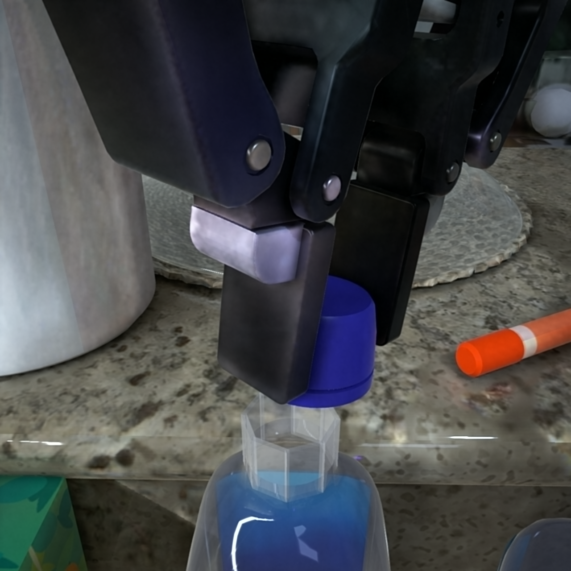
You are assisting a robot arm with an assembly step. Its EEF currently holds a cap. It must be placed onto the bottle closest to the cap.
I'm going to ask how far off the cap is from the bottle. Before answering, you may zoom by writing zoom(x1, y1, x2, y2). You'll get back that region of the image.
zoom(150, 300, 410, 560)
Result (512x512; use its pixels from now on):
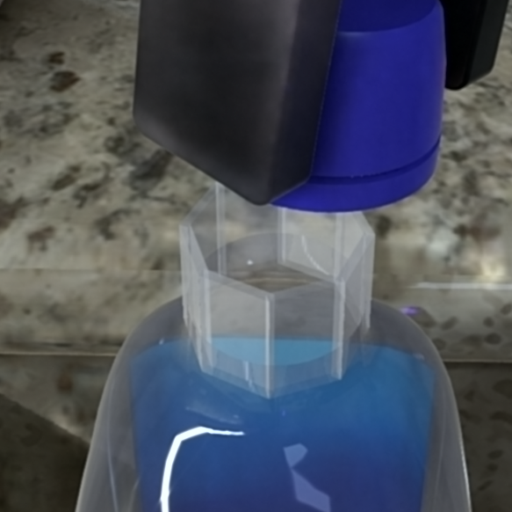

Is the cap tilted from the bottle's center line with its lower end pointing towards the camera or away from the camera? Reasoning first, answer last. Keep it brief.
If it were straight, the cap would be seen about 53° from end-on
It's seen about 59° from end-on
Its top leans 59 - 53 = 6° away from the camera, so its lower end points towards the camera
So: Towards

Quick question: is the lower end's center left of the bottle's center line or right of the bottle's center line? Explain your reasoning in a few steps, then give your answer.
Lower end at (309, 144), bottle at (277, 229)
Gap along the axis ≈ 16.7 mm
Pushed straight on, it lands at (306, 246)
Its miss has a component of 30.2 px right
Scale that way ≈ 7.52 px/mm
Offset = 30.2 / 7.52 = 4.0 mm
So: Right

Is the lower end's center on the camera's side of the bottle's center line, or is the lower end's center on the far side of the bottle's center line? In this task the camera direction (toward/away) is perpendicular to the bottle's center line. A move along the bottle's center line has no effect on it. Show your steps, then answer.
Lower end at (309, 144), bottle at (277, 229)
Gap along the axis ≈ 16.7 mm
Pushed straight on, it lands at (306, 246)
Its miss has a component of 16.9 px towards the camera
Scale that way ≈ 5.19 px/mm
Offset = 16.9 / 5.19 = 3.3 mm
So: Camera's side

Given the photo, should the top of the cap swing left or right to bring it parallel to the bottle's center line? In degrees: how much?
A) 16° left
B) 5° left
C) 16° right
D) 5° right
B

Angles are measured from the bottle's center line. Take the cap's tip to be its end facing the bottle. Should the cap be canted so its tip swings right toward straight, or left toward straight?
Right
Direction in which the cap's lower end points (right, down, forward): [-0.09, 0.92, 0.38]
